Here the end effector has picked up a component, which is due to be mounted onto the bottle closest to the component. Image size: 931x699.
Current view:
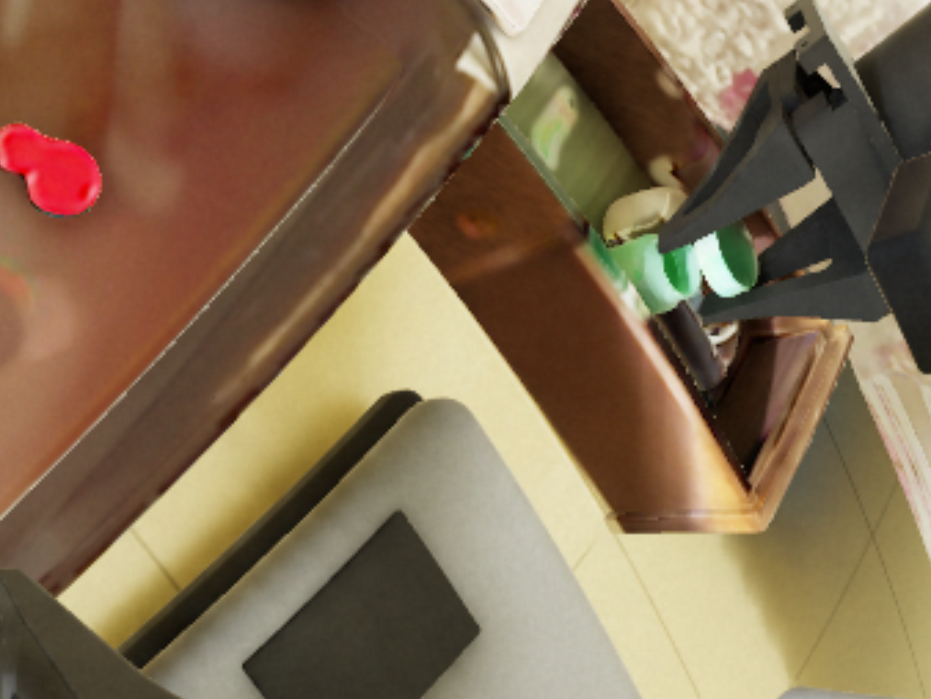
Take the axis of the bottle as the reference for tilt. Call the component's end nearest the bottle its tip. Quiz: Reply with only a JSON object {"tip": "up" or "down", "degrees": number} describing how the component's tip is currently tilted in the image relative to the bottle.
{"tip": "down", "degrees": 5}
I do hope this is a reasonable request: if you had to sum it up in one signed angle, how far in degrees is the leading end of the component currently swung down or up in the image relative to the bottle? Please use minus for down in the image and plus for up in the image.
-5°
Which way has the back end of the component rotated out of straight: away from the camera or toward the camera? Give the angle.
Away from the camera, 8°
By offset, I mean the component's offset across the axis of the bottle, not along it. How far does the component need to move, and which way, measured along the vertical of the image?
1.5 mm toward the top
